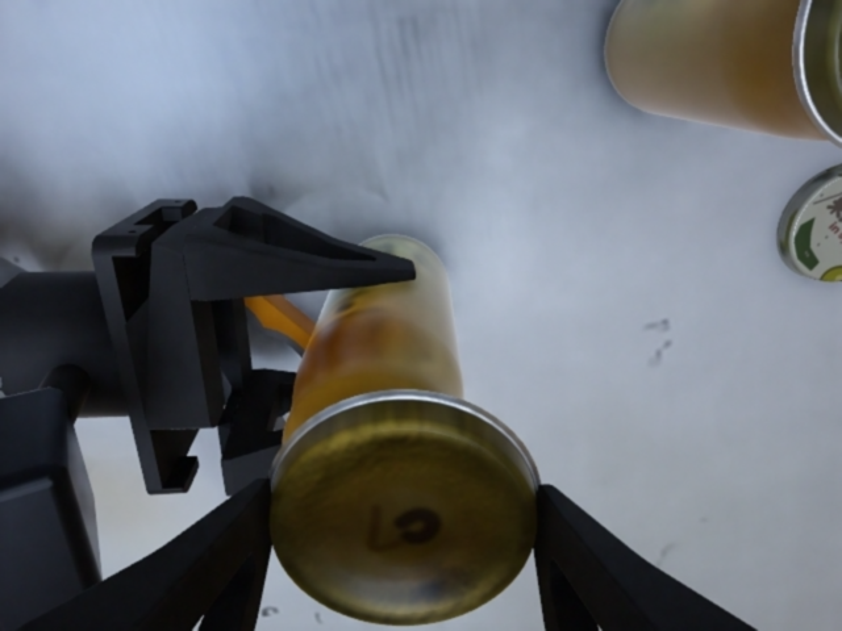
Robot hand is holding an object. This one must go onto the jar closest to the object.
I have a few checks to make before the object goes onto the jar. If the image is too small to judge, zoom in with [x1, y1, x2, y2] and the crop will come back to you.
[130, 171, 590, 631]
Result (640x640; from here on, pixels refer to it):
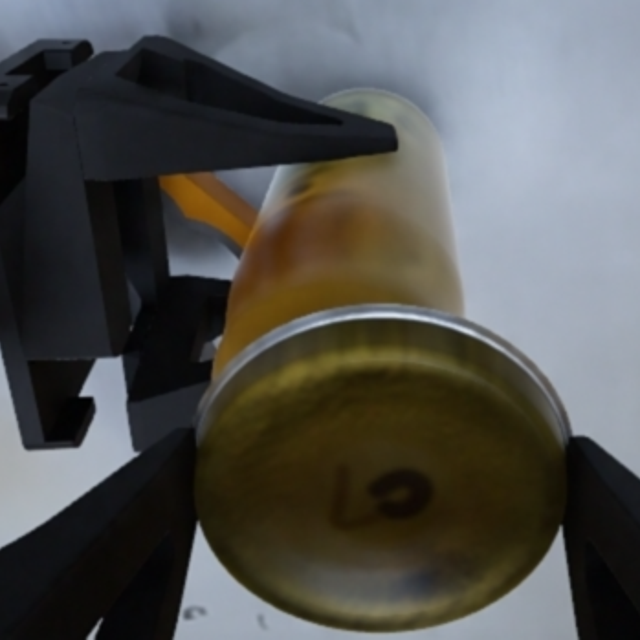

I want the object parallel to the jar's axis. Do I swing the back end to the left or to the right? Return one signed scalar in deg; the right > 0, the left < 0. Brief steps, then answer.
Leading end at (382, 461)
10 mm back along its center line: (381, 510)
If it were straight, that would be at (380, 511)
The difference has a component of 0.7 px to the right
At about 6.95 px/mm, that's 0.7 / 6.95 = 0.1 mm
Its back end leans asin(0.1 / 10) = 1° that way, so its leading end points to the left
=> -1

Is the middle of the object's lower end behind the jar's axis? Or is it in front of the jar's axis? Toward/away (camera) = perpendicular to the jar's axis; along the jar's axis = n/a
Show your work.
Leading end at (382, 461), jar at (336, 404)
Gap along the axis ≈ 30.8 mm
Pushed straight on, it lands at (386, 345)
Its miss has a component of 63.3 px toward the viewer
Scale that way ≈ 4.11 px/mm
Offset = 63.3 / 4.11 = 15.4 mm
=> In front

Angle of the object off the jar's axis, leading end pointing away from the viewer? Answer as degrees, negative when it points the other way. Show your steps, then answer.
If it were straight, the object would be seen about 44° from end-on
It's seen about 42° from end-on
Its back end leans 44 - 42 = 2° toward the viewer, so its leading end points away from the viewer
=> 2

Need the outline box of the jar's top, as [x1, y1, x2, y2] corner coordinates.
[215, 303, 455, 493]

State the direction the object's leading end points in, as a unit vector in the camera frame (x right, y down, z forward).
[-0.01, -0.39, 0.92]

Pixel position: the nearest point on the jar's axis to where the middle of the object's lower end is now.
(320, 528)
